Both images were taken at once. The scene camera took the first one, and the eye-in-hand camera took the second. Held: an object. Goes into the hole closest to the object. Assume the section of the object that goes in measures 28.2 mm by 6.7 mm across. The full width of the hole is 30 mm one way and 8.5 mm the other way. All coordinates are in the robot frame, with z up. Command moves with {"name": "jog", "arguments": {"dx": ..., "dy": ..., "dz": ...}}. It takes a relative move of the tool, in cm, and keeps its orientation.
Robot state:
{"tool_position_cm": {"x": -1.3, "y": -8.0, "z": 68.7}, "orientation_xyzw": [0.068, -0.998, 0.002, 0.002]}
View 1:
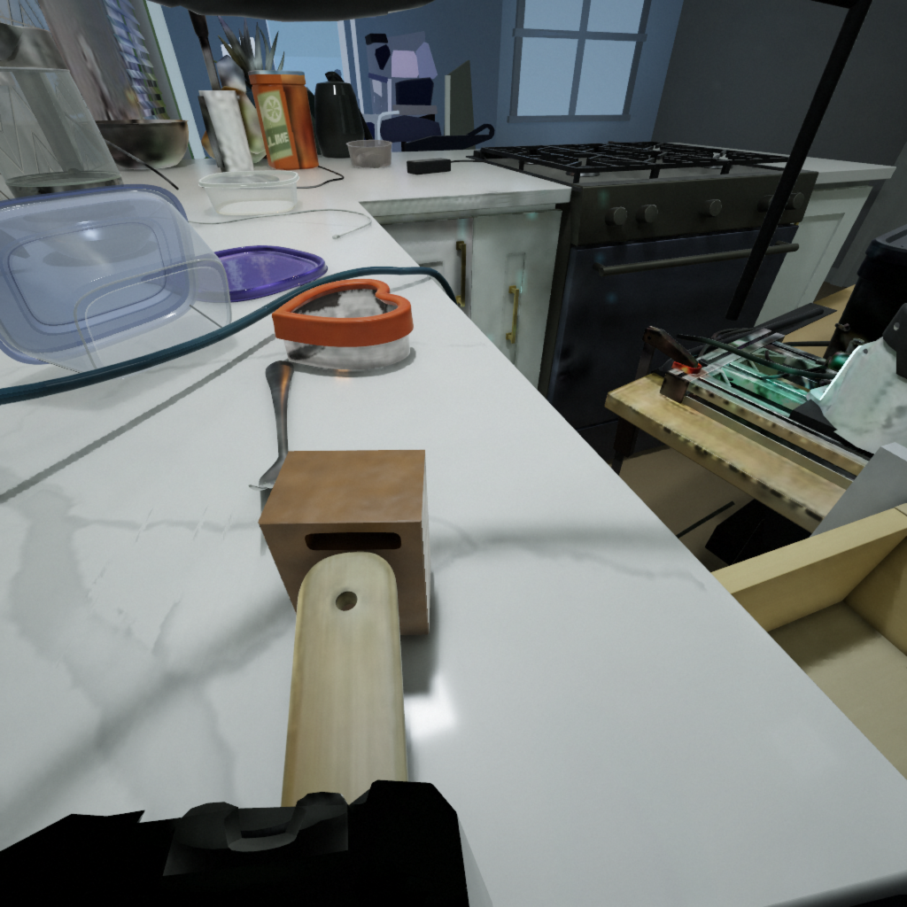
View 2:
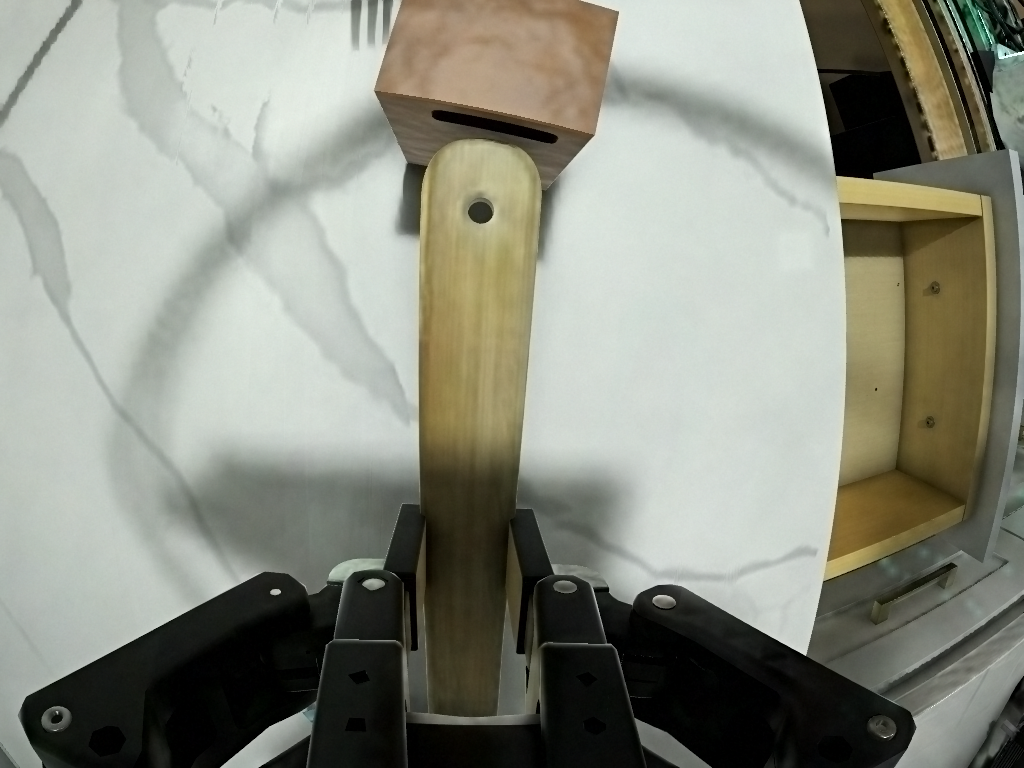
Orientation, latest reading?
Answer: [0.068, -0.998, 0.002, 0.002]
